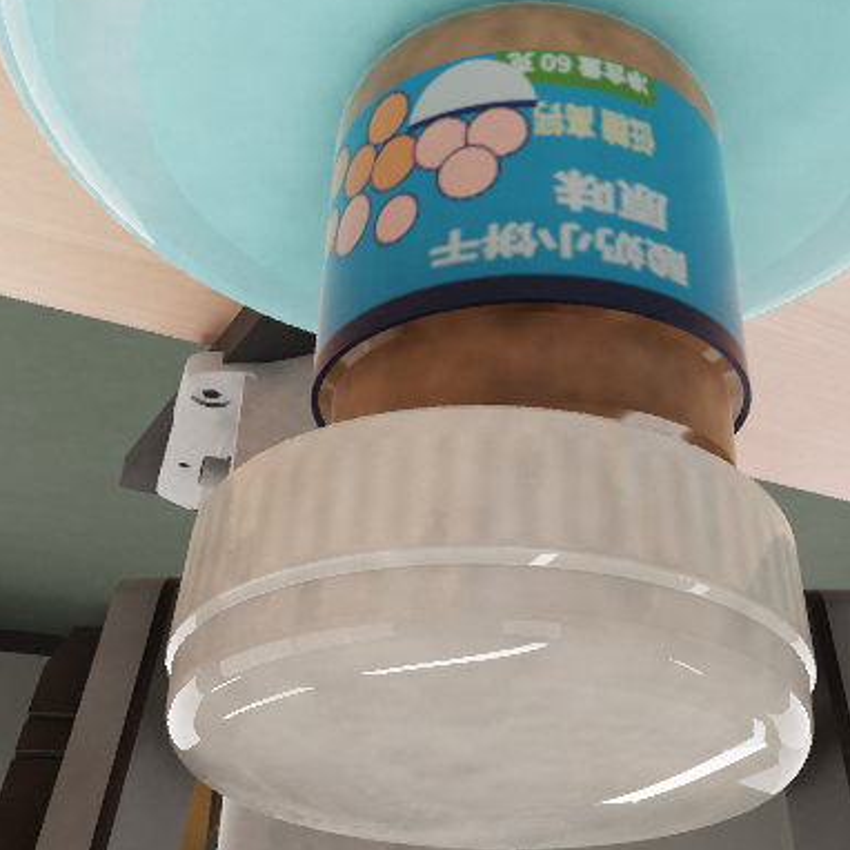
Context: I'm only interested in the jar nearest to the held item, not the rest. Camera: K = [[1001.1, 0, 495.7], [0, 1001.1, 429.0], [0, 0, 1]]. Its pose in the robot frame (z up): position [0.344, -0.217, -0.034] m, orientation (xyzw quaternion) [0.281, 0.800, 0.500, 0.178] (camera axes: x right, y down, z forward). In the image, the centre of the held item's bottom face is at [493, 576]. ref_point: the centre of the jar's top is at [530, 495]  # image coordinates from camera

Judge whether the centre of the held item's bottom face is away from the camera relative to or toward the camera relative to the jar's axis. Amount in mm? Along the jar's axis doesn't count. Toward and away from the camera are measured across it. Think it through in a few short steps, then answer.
Leading end at [493, 576], jar at [530, 495]
Gap along the axis ≈ 21.0 mm
Pushed straight on, it lands at [493, 419]
Its miss has a component of 75.5 px toward the camera
Scale that way ≈ 2.91 px/mm
Offset = 75.5 / 2.91 = 25.9 mm
Answer: 25.9 mm toward
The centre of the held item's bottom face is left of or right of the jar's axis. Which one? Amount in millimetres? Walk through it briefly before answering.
Leading end at [493, 576], jar at [530, 495]
Gap along the axis ≈ 21.0 mm
Pushed straight on, it lands at [493, 419]
Its miss has a component of 36.3 px left
Scale that way ≈ 7.12 px/mm
Offset = 36.3 / 7.12 = 5.1 mm
Answer: 5.1 mm left
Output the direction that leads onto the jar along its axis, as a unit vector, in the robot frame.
[0.00, 0.00, -1.00]
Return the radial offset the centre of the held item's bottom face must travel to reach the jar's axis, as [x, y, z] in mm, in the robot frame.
[11.9, 23.6, 0.0]
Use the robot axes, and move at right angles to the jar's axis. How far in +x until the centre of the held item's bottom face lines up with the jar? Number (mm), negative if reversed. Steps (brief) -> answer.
Move right ≈ 5.1 mm, along [-0.79, 0.61, 0.00]
Move away from the camera ≈ 26.0 mm, along [0.61, 0.79, 0.00]
x: 5.1 × -0.79 + 26.0 × 0.61 = 11.8 mm
Answer: 11.8
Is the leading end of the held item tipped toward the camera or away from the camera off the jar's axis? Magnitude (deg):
9 degrees away
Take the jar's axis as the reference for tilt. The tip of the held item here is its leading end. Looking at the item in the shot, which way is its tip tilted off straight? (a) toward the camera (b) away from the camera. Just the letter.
b
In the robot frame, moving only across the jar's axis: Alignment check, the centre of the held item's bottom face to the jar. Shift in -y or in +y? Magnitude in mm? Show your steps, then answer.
Move right ≈ 5.1 mm, along [-0.79, 0.61, 0.00]
Move away from the camera ≈ 26.0 mm, along [0.61, 0.79, 0.00]
y: 5.1 × 0.61 + 26.0 × 0.79 = 23.7 mm
Answer: 23.7 mm +y
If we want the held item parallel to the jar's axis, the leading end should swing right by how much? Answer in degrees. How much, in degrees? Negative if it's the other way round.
-1
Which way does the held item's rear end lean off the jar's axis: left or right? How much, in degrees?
1 degree left
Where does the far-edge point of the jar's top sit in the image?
[528, 560]
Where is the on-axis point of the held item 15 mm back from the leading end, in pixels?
[490, 697]
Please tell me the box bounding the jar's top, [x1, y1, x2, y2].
[325, 401, 738, 560]
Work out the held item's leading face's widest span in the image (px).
602
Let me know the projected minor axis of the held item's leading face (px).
281
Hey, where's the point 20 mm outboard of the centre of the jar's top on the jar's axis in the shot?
[532, 624]
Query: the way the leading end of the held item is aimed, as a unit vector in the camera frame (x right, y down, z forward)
[0.02, -0.82, 0.57]
